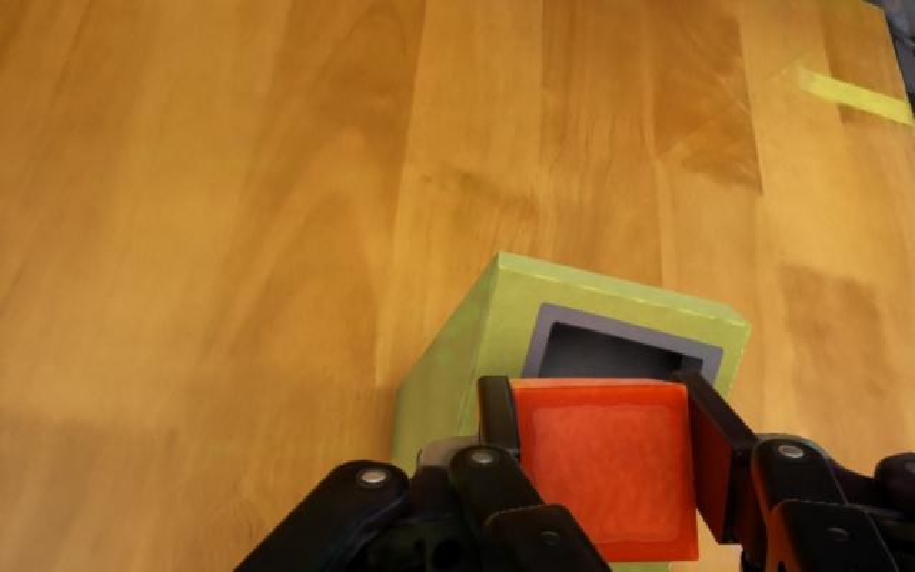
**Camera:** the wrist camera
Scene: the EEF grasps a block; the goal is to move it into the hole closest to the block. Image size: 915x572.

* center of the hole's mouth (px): (607, 411)
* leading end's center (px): (579, 453)
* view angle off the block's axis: 13 degrees
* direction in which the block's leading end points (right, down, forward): [-0.02, 0.09, 1.00]
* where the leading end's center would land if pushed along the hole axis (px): (573, 425)
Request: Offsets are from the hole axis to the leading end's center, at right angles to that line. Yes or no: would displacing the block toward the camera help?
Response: Yes
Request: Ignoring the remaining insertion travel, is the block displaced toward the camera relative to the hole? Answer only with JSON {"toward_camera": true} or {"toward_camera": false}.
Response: {"toward_camera": false}
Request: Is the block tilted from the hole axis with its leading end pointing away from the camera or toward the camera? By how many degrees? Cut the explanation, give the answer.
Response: 16 degrees away
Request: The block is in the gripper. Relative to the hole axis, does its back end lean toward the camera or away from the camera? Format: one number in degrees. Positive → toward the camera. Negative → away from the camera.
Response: 16
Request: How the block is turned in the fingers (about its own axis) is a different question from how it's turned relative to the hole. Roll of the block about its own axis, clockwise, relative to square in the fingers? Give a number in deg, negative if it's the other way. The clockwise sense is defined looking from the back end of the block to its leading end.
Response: -1
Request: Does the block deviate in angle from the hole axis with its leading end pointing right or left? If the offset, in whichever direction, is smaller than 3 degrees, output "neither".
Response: left
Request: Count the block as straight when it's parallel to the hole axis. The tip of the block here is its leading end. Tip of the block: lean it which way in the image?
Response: Right
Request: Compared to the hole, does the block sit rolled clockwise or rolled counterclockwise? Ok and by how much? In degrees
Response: 15 degrees counterclockwise
